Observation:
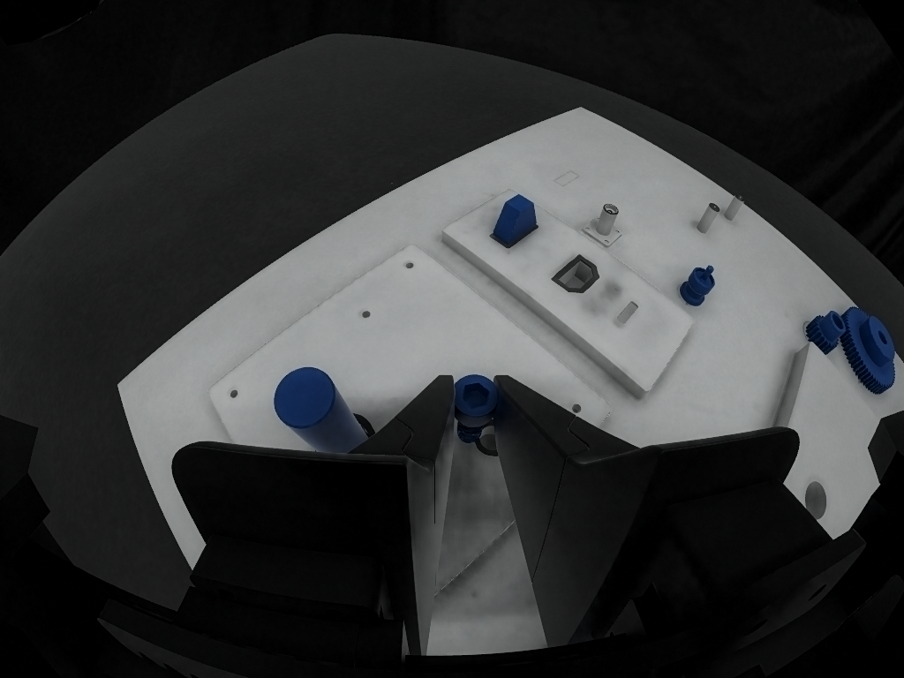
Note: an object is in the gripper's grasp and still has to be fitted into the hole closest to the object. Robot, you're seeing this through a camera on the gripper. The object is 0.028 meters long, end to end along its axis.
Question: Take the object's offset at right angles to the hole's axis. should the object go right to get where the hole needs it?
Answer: yes

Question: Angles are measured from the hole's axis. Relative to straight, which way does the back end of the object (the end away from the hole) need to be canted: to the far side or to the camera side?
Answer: Camera side

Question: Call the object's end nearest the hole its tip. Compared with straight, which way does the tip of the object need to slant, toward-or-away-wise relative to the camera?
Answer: Away from the camera
